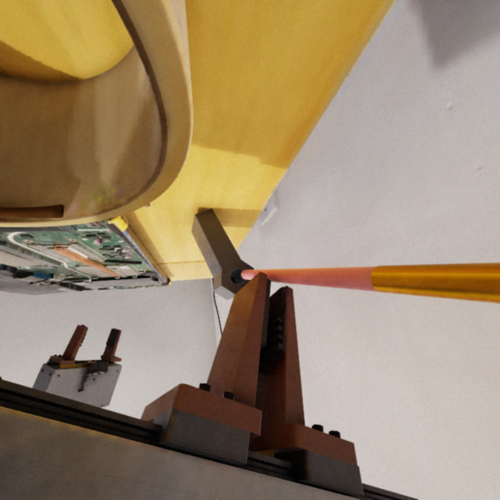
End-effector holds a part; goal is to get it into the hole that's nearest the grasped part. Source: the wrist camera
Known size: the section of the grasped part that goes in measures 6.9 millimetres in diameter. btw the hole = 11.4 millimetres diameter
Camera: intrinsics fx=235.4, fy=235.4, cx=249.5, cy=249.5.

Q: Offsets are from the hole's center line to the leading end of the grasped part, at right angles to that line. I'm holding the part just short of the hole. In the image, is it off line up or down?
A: up
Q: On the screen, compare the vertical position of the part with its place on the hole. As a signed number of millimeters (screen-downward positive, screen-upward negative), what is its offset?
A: -1.5 mm
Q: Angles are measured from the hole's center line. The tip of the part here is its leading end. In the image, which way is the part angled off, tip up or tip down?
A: Tip up
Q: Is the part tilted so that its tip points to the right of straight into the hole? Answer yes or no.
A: no
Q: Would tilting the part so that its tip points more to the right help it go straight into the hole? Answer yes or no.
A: yes
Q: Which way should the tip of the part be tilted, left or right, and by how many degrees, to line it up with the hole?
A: Right, 4 degrees
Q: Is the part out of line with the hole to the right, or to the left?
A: right
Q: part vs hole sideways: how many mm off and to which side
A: 4.2 mm, right
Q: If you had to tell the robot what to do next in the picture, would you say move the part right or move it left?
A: I'd say move it left.
